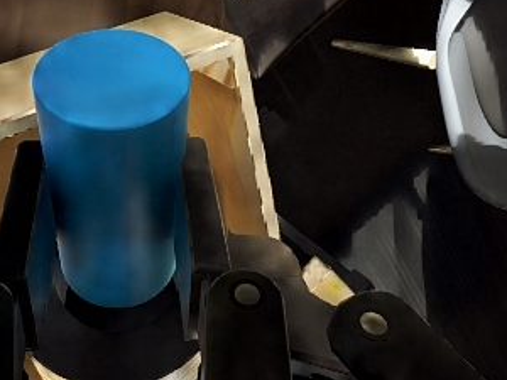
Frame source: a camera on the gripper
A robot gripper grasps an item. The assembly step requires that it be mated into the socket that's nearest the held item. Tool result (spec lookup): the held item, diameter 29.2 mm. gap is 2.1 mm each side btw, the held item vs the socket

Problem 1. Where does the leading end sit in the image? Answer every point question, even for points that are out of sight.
(119, 256)
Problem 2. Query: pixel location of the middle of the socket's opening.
(119, 266)
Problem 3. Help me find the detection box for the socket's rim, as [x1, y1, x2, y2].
[54, 209, 182, 331]
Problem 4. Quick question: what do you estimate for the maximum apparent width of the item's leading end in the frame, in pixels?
116
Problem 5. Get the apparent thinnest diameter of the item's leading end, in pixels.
98
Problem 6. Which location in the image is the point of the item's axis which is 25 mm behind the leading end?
(117, 193)
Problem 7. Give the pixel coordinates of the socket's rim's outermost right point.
(182, 259)
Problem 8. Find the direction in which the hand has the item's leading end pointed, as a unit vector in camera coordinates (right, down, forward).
[-0.06, 0.74, 0.67]
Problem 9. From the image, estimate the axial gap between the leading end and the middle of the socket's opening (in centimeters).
0.64
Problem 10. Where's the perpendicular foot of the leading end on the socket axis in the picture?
(118, 256)
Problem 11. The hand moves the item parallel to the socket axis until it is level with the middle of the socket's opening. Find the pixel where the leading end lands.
(120, 265)
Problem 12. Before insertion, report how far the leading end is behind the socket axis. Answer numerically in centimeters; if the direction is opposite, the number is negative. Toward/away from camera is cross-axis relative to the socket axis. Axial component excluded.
0.01
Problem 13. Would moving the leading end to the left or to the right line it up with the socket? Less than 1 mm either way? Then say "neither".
neither
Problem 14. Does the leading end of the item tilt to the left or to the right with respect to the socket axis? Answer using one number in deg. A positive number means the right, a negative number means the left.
-1
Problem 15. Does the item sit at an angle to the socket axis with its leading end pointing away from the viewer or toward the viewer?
toward
